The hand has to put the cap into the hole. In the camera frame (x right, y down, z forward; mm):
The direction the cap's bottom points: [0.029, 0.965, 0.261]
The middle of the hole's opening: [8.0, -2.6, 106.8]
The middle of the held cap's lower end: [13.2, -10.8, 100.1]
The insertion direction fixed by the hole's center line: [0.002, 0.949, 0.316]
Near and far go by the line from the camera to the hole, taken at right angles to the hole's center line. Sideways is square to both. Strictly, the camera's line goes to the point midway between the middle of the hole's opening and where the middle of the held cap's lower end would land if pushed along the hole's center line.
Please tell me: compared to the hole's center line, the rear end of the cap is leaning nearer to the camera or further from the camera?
further
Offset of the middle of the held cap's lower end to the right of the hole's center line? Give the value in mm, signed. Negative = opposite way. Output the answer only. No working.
6
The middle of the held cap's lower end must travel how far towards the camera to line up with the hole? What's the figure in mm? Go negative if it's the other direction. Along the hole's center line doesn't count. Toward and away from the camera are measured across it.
-3
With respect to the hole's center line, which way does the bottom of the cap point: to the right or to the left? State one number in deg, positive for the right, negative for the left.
1.9
